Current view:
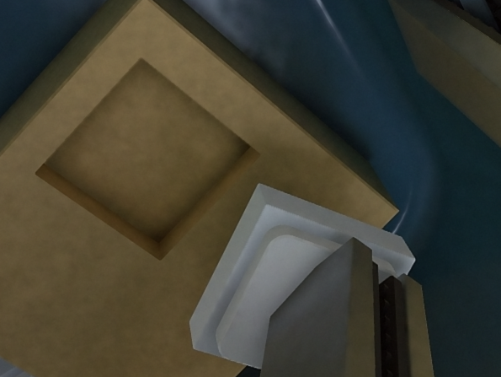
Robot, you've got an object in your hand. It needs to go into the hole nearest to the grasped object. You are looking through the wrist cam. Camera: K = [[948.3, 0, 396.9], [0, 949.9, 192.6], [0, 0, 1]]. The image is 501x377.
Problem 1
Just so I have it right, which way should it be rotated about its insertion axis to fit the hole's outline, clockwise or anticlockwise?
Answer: Clockwise
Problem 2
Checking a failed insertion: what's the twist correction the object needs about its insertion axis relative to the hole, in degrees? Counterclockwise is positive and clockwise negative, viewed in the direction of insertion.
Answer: -17°
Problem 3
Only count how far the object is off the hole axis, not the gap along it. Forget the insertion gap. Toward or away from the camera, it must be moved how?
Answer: Toward the camera
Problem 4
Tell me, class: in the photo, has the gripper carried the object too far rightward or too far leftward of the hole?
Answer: It has carried it too far rightward.
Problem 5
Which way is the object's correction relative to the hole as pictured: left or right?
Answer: Left
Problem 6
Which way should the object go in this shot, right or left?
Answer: It should go left.
